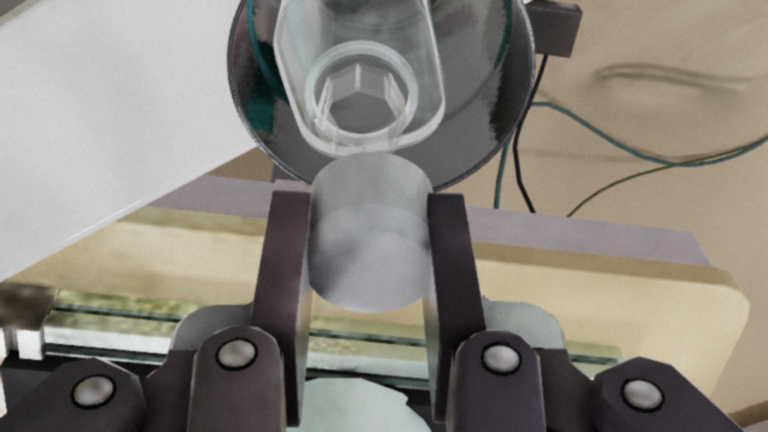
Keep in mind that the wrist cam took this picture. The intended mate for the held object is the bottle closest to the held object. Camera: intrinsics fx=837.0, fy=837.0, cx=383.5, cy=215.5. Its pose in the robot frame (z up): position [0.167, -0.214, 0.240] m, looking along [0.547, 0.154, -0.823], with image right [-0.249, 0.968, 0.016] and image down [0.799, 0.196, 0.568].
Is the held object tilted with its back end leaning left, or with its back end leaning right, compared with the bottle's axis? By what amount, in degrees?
0°

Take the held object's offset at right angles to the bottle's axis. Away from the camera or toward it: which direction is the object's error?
Away from the camera.

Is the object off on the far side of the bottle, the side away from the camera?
Yes

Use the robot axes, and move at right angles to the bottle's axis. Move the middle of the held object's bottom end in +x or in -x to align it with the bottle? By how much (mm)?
-x, 5.1 mm

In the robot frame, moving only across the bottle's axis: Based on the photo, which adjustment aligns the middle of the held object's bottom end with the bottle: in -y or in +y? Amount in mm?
-y, 3.4 mm

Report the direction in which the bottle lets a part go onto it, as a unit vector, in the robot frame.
[0.00, 0.00, -1.00]

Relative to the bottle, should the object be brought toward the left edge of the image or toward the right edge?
It should be brought toward the left edge.

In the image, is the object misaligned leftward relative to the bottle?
No

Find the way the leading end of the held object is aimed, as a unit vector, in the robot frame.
[-0.21, -0.05, -0.98]

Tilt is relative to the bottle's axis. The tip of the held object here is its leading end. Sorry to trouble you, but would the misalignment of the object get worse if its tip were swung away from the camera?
No

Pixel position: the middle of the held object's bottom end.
(371, 195)

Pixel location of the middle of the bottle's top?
(360, 126)

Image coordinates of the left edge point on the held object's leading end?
(310, 195)

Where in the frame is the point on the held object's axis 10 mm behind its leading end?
(371, 235)

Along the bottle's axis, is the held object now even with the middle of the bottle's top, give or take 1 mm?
no

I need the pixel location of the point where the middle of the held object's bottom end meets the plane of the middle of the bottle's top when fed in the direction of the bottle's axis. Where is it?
(371, 151)
